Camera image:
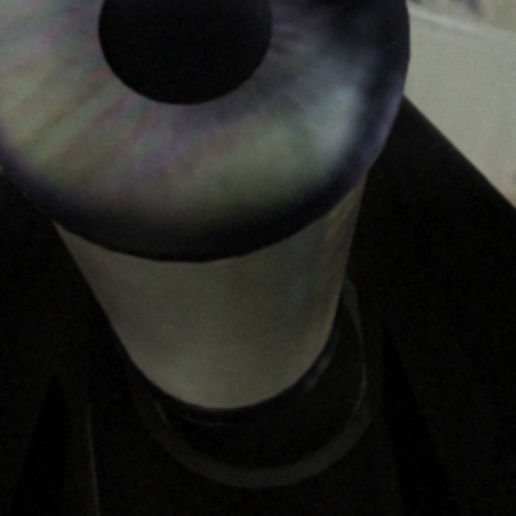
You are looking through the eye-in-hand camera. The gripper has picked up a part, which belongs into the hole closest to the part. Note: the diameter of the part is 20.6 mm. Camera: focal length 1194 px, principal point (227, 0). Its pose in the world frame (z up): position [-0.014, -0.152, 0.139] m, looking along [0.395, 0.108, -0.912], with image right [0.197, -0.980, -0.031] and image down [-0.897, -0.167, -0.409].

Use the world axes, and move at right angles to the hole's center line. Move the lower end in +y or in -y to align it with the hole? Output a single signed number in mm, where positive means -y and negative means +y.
3

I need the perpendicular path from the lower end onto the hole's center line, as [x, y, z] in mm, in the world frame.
[-1.7, -3.0, 0.0]

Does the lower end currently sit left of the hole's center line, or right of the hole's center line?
Left

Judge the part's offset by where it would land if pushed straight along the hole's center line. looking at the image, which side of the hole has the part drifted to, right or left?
left

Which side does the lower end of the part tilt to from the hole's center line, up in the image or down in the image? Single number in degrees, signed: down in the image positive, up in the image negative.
2.5

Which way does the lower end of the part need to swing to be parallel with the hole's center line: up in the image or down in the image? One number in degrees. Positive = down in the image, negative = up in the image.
-2.5

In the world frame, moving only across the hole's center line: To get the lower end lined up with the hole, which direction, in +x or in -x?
-x

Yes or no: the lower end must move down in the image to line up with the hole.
Yes

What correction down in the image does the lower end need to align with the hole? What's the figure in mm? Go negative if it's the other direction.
2

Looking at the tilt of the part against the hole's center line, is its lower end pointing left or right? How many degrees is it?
0.0°

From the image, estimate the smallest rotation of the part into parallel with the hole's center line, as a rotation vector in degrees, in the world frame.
[1, -2, 0]
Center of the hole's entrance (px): (256, 344)
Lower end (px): (226, 306)
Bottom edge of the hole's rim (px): (257, 468)
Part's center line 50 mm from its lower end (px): (195, 98)
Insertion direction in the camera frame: [0.03, 0.41, 0.91]
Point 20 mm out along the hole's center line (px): (253, 308)
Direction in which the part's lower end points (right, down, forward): [0.03, 0.45, 0.89]
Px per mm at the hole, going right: 10.5

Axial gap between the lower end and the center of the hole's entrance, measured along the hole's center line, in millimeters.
Hard to tell from nearly end-on: roughly 1 to 14 mm. A side view would settle it.
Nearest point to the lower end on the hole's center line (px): (255, 331)
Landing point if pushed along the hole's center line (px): (229, 320)
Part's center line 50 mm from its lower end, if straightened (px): (195, 137)
